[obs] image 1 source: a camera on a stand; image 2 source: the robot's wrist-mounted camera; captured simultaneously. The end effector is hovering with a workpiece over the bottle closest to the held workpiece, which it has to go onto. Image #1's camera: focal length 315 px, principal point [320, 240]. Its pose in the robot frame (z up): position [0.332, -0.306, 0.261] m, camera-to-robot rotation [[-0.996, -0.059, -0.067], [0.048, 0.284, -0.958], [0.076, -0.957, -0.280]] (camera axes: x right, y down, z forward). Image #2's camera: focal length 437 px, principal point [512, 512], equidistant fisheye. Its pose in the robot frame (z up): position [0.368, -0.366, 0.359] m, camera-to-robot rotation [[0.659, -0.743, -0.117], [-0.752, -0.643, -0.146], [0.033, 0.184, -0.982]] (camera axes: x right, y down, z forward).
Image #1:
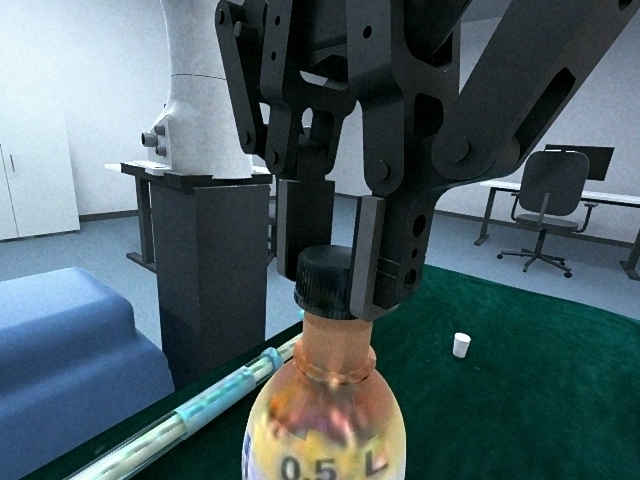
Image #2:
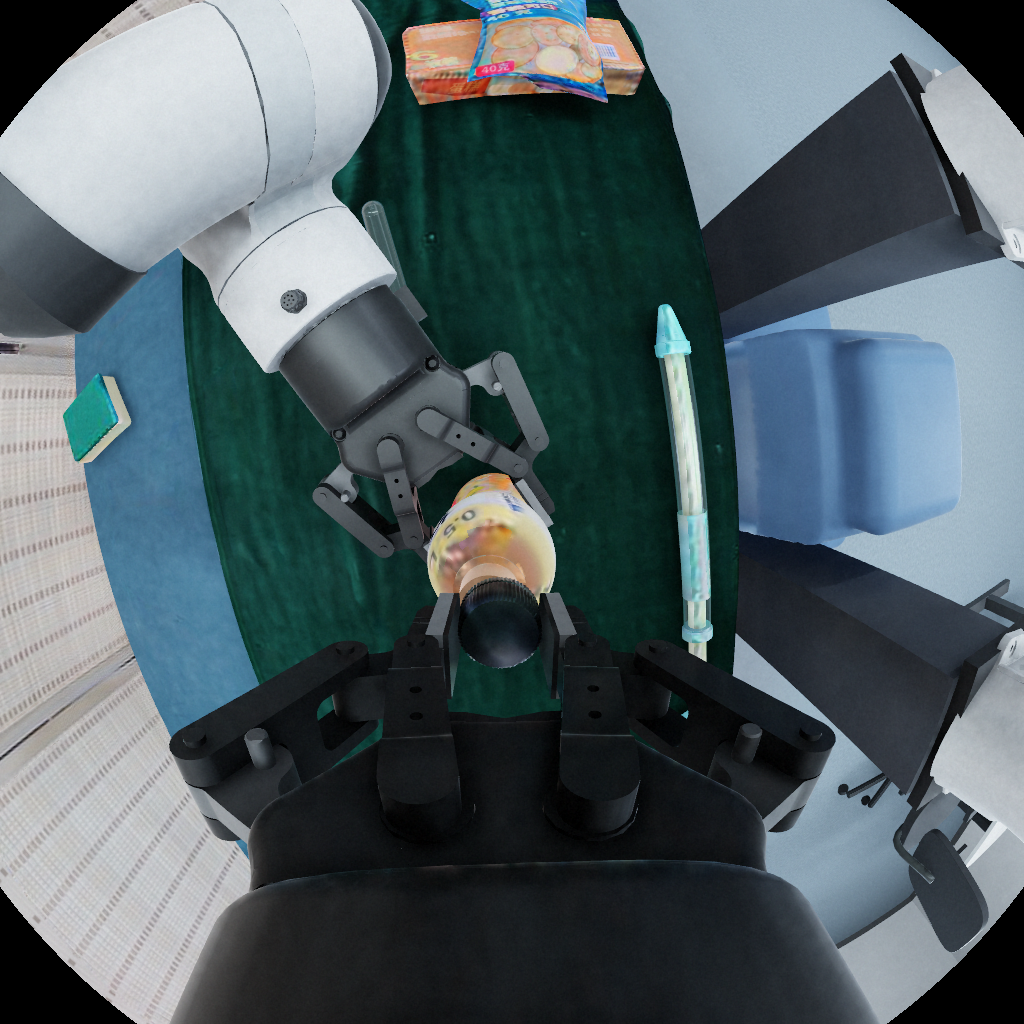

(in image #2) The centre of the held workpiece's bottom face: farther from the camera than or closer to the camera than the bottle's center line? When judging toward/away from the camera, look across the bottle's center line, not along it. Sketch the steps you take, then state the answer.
Image #2: leading end at [499, 613], bottle at [489, 605]
Image #1: leading end at [334, 299], bottle at [338, 314]
Let g be the gap along the axis, d the offset away from image #2's camera, and s the offset to the right in image #2
s ≈ 3.8 mm
In image #2 it looks 2.8 mm out along the axis: 0.39 g + 0.92 d - 0.03 s = 2.8
In image #1 it looks 4.9 mm out along the axis: 0.87 g + 0.37 d + 0.32 s = 4.9
Solving: g = 3.5 mm, d = 1.7 mm
Answer: farther
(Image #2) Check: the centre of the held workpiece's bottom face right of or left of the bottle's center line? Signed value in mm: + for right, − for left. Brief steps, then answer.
Leading end at [499, 613], bottle at [489, 605]
Gap along the axis ≈ 3.6 mm
Pushed straight on, it lands at [499, 609]
Its miss has a component of 10.1 px right
Scale that way ≈ 2.62 px/mm
Offset = 10.1 / 2.62 = 3.9 mm
Answer: 3.9
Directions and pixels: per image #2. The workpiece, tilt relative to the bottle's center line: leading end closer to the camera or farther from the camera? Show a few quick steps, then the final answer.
Leading end at [499, 613]
10 mm back along its center line: [499, 626]
If it were straight, that would be at [499, 625]
The difference has a component of 1.0 px farther from the camera
At about 2.53 px/mm, that's 1.0 / 2.53 = 0.4 mm
Its rear end leans asin(0.4 / 10) = 2° that way, so its leading end points closer to the camera
Answer: closer
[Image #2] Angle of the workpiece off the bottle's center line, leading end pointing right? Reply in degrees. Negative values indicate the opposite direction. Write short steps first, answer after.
Leading end at [499, 613]
10 mm back along its center line: [499, 626]
If it were straight, that would be at [499, 625]
The difference has a component of 0.1 px right
At about 2.83 px/mm, that's 0.1 / 2.83 = 0.0 mm
Its rear end leans asin(0.0 / 10) = 0° that way
Answer: 0
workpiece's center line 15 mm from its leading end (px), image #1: [339, 260]
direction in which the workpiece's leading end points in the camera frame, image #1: [-0.10, 0.96, 0.25]
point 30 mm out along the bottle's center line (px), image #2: [488, 642]
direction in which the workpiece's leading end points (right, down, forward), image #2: [-0.04, -0.22, 0.97]
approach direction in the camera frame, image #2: [-0.03, -0.18, 0.98]
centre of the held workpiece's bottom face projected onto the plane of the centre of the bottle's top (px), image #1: [333, 308]
